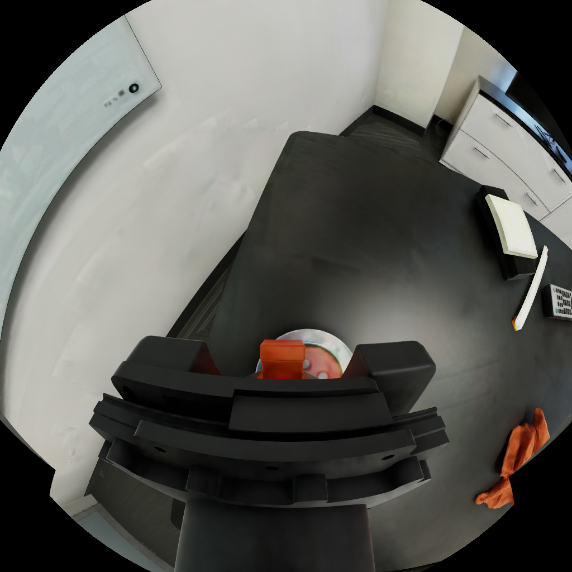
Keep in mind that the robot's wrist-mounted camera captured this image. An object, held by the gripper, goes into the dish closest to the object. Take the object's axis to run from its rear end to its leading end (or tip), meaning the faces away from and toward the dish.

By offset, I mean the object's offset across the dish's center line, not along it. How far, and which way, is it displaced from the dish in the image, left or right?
19.3 mm left

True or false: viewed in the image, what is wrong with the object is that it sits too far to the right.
False

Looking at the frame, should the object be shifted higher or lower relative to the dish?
Lower

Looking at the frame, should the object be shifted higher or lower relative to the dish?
Lower

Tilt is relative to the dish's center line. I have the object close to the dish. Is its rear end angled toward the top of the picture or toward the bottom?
Bottom

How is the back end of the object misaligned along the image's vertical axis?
Tilted down
